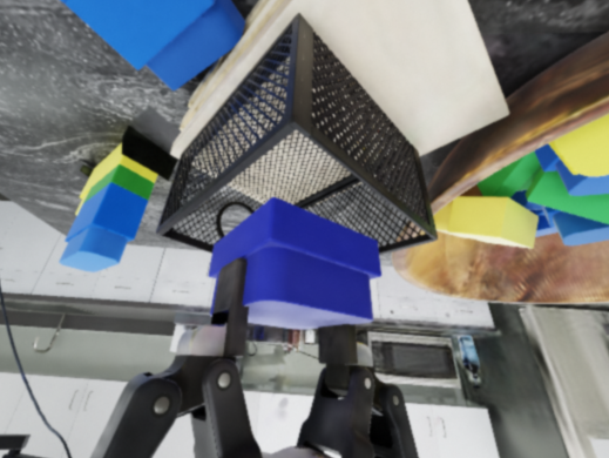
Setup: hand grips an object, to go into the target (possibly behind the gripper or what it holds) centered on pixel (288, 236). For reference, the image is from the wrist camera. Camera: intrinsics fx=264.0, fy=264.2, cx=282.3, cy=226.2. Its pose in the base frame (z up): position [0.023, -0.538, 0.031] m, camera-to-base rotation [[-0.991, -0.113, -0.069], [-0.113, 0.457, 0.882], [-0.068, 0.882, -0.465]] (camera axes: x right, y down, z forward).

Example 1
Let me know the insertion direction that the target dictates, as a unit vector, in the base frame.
[0.00, 0.00, -1.00]

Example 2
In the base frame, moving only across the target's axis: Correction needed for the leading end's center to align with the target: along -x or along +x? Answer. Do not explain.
+x

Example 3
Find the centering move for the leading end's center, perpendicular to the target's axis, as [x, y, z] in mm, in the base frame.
[2.2, -6.2, 0.0]

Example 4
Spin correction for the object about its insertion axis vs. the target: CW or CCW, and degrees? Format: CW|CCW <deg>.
CW 7.7

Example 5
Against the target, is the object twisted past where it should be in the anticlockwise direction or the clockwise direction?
anticlockwise

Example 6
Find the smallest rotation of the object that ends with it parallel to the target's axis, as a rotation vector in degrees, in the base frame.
[0, 1, 0]

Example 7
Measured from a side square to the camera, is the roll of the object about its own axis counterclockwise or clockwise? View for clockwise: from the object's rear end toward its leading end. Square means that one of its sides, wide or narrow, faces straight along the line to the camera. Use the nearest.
Clockwise

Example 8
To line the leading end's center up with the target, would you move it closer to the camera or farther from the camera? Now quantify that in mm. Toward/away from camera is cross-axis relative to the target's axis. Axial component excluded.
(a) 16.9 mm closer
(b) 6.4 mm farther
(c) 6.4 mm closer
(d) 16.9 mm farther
c

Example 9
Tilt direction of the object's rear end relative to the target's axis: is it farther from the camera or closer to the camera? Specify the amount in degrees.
Farther, 0.2°

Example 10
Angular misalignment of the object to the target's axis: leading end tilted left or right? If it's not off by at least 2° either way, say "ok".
ok

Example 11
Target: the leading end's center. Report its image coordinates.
x=291, y=243

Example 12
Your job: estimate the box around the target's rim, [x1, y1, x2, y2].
[161, 128, 433, 277]

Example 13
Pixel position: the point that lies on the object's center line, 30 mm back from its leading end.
x=288, y=299

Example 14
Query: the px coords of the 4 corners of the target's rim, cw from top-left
x=161, y=234, x=296, y=128, x=433, y=238, x=285, y=277

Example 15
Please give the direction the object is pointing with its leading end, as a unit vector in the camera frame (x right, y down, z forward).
[0.05, -0.88, 0.46]

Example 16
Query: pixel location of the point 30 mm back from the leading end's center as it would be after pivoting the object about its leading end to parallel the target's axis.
x=287, y=299

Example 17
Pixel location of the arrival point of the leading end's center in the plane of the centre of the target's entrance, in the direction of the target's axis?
x=291, y=242
